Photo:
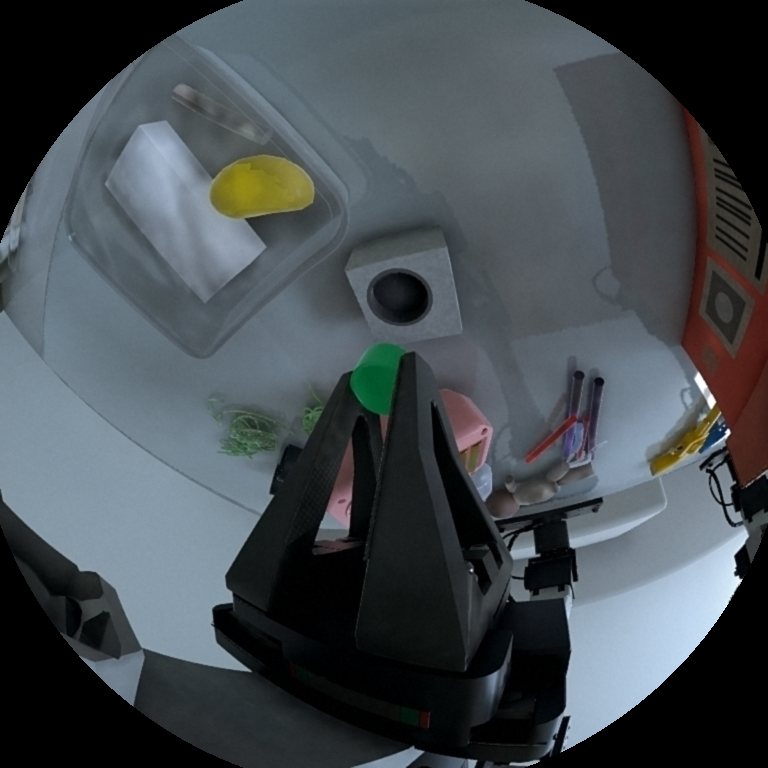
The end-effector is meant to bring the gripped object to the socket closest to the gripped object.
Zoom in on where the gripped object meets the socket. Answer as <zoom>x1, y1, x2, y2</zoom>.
<zoom>310, 230, 530, 450</zoom>
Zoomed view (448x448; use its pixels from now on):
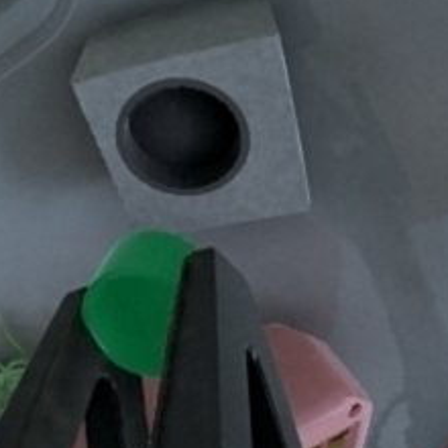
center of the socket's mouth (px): [182, 140]
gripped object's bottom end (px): [161, 284]
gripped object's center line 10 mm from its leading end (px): [146, 320]
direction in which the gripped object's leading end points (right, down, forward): [0.26, -0.61, 0.75]
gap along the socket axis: 28 mm
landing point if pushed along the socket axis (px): [169, 187]
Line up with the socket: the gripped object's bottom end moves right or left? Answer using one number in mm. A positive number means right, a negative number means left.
+2
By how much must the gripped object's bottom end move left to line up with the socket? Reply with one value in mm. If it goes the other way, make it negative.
-2
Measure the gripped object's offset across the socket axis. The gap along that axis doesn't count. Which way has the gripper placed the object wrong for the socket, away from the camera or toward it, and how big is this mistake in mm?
Away from the camera, 12 mm.
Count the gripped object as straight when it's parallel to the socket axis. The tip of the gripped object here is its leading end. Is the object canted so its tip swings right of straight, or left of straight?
Right
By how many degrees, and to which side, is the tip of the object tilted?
11° to the right
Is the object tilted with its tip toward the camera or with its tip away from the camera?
It's tilted 10° with its tip away from the camera.
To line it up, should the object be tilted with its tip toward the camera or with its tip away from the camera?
Tilt it 10° with its tip toward the camera.
